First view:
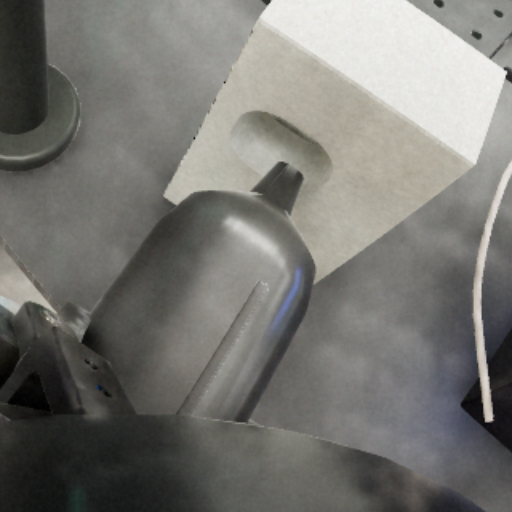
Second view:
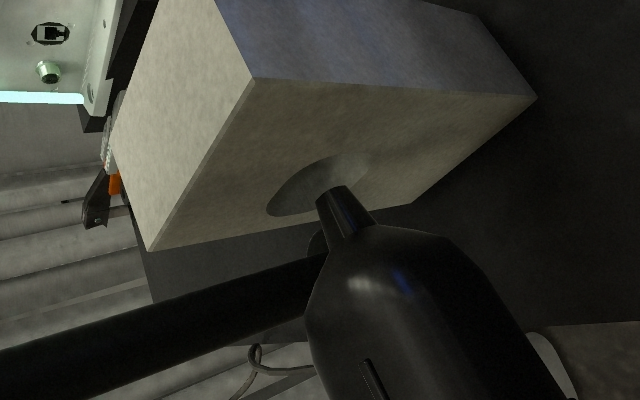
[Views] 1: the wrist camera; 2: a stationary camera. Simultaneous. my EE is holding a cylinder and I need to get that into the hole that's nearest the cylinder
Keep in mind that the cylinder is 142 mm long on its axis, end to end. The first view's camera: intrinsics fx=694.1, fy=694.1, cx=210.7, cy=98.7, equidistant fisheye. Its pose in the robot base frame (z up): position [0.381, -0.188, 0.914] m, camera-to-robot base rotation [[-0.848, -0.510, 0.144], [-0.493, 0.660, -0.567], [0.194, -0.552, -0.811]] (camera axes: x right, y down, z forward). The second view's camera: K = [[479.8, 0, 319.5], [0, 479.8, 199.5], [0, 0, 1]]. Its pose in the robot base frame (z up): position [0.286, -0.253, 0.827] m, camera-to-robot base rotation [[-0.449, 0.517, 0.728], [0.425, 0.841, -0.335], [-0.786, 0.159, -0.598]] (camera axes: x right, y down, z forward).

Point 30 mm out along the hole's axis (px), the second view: [367, 279]
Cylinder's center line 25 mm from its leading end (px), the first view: [247, 240]
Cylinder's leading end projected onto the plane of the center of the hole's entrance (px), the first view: [296, 159]
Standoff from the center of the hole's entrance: 6 mm
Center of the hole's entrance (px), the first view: [279, 154]
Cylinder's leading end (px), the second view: [330, 195]
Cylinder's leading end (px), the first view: [288, 173]
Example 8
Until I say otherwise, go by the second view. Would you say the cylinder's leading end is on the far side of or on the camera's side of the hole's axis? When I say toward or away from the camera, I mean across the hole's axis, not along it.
Camera's side
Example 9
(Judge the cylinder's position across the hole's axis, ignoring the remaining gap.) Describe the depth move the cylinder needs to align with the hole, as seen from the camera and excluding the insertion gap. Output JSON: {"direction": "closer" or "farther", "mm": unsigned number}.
{"direction": "farther", "mm": 5}
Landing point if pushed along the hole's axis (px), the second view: [321, 177]
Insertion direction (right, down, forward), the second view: [-0.43, -0.84, 0.34]
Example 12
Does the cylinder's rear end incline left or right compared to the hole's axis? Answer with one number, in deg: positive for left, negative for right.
-1.0
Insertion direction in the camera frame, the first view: [0.49, -0.66, 0.57]
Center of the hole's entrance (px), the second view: [320, 186]
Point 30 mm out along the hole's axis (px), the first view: [231, 231]
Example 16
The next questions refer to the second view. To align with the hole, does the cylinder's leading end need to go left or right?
Left
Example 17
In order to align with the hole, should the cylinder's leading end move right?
No
